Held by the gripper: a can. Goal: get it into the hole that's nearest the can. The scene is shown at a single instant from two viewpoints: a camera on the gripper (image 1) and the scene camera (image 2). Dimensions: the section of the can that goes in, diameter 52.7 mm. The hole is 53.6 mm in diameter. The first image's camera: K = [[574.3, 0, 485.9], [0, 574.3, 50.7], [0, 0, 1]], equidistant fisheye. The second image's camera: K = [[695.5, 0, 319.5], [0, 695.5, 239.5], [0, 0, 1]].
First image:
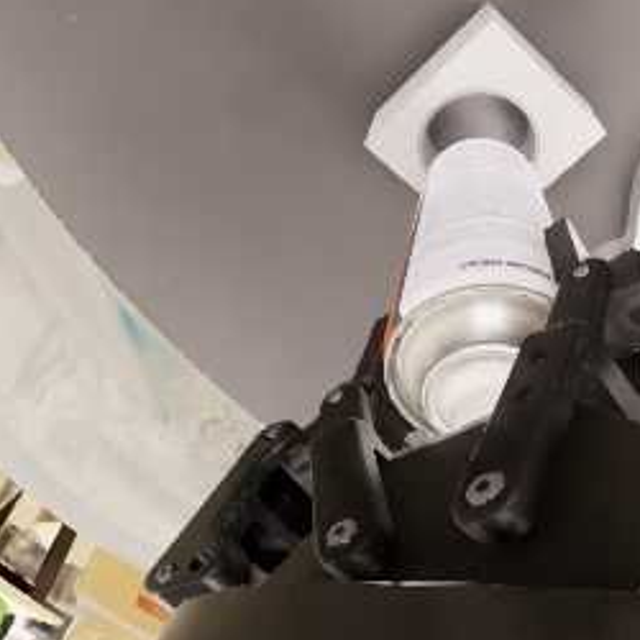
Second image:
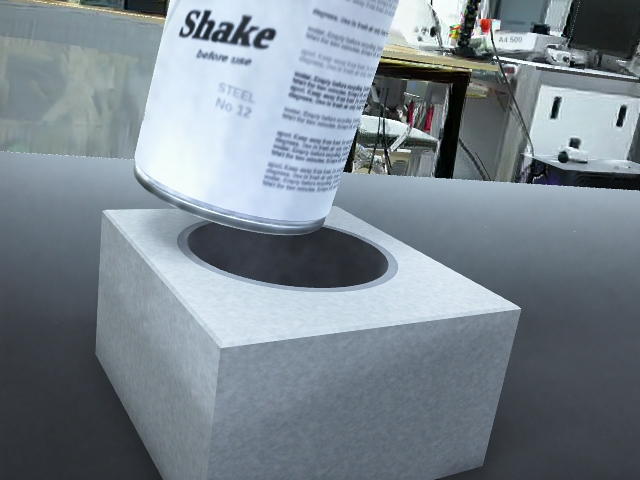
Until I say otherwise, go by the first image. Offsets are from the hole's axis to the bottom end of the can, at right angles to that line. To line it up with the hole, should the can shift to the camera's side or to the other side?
the camera's side
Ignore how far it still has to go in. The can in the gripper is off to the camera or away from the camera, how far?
Away from the camera, 17.6 mm.
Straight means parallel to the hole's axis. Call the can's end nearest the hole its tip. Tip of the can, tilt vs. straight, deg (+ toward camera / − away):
-9°
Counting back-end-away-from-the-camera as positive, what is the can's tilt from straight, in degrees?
-9 degrees
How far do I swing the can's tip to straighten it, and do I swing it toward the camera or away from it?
9°, toward the camera
